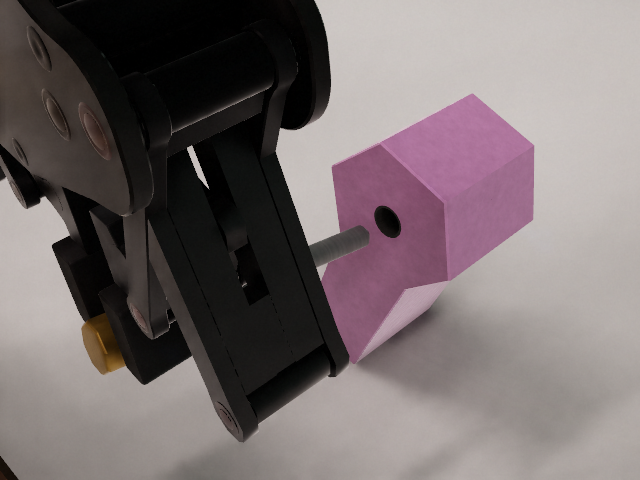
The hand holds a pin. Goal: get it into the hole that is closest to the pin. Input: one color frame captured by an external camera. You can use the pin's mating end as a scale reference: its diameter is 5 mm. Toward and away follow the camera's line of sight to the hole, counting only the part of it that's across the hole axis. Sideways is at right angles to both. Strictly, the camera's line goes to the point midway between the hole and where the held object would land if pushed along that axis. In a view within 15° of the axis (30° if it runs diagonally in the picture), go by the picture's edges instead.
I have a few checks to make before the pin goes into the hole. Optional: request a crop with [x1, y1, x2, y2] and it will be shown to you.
[280, 150, 420, 290]
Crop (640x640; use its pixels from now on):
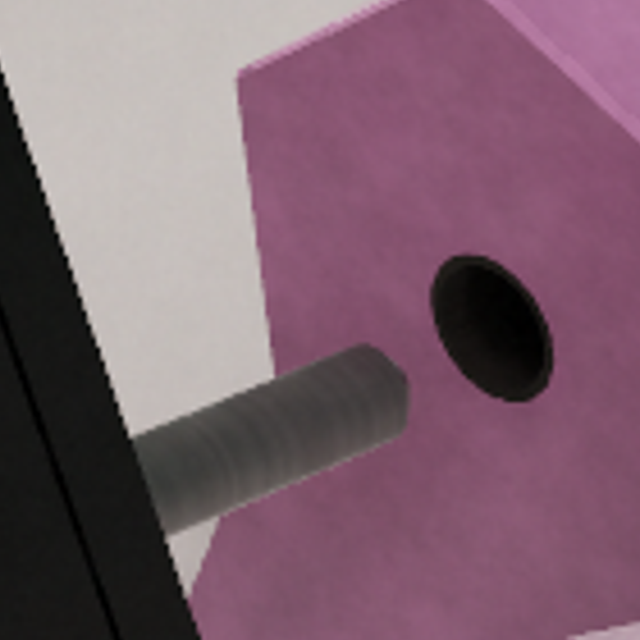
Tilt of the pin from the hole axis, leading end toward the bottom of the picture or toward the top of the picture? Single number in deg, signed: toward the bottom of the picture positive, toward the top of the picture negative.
7
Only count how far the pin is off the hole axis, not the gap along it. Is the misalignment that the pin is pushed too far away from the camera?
No
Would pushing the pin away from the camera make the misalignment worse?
No
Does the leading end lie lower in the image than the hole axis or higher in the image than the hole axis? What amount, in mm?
0.2 mm higher
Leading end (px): [395, 383]
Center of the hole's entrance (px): [491, 328]
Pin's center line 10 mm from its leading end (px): [238, 449]
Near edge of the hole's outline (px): [529, 305]
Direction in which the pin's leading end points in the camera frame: [0.77, -0.32, 0.55]
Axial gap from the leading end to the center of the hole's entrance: 8.3 mm
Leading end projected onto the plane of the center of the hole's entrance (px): [507, 313]
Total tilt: 7°
